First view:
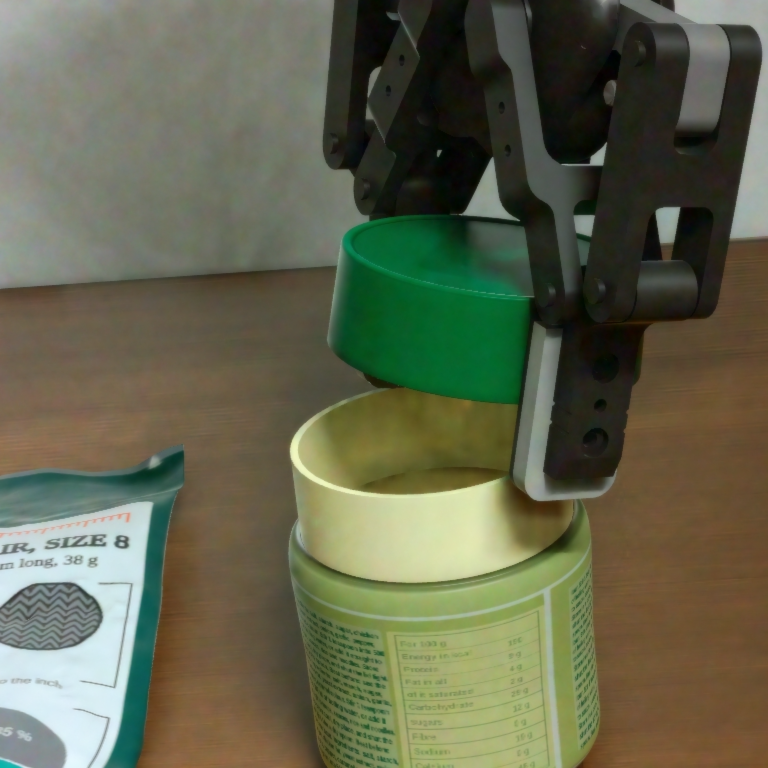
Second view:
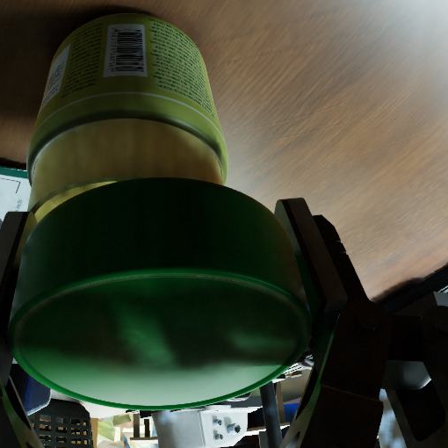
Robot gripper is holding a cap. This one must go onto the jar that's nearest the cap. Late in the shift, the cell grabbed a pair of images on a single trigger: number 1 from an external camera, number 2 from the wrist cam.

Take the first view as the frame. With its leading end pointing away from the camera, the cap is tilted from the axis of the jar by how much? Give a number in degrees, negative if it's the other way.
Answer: -6
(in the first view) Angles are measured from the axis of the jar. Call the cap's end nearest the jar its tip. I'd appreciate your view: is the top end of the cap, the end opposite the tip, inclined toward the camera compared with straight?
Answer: No
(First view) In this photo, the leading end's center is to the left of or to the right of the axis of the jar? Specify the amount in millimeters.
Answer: Right, 14.0 mm
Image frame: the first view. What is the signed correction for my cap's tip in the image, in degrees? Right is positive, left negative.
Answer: 12°
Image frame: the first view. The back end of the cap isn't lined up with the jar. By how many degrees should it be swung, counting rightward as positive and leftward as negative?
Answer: -12°
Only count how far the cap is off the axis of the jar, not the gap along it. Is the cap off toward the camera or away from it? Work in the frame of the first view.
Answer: toward
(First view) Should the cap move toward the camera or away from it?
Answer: away
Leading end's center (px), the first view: (483, 354)
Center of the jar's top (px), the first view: (428, 436)
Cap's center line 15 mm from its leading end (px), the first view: (491, 288)
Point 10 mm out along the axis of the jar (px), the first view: (423, 395)
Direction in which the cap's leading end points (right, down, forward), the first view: [-0.10, 0.95, 0.30]
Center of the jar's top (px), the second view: (127, 240)
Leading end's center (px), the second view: (158, 282)
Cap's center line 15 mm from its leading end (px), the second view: (159, 332)
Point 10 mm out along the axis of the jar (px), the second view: (127, 269)
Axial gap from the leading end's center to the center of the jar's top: 19.5 mm
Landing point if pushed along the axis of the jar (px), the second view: (155, 218)
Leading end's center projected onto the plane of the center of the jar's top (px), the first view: (491, 435)
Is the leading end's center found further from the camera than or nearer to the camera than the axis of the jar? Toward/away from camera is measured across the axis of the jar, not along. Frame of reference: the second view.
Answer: Nearer
